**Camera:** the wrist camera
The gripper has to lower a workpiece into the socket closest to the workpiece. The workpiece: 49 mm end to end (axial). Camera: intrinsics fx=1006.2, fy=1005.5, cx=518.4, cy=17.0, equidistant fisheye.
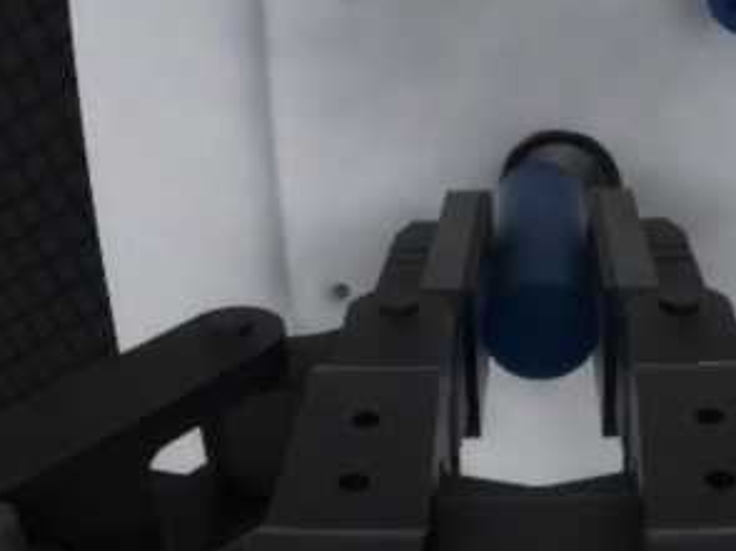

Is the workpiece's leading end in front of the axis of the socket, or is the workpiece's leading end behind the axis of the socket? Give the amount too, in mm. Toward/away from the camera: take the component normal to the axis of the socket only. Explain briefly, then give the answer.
Leading end at (540, 200), socket at (559, 188)
Gap along the axis ≈ 4.4 mm
Pushed straight in, it lands at (542, 192)
Its miss has a component of 8.3 px away from the viewer
Scale that way ≈ 5.09 px/mm
Offset = 8.3 / 5.09 = 1.6 mm
So: behind, 1.6 mm
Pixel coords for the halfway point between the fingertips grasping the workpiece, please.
(540, 266)
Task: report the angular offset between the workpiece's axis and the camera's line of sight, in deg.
22 degrees
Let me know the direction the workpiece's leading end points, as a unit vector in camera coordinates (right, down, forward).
[0.02, -0.19, 0.98]
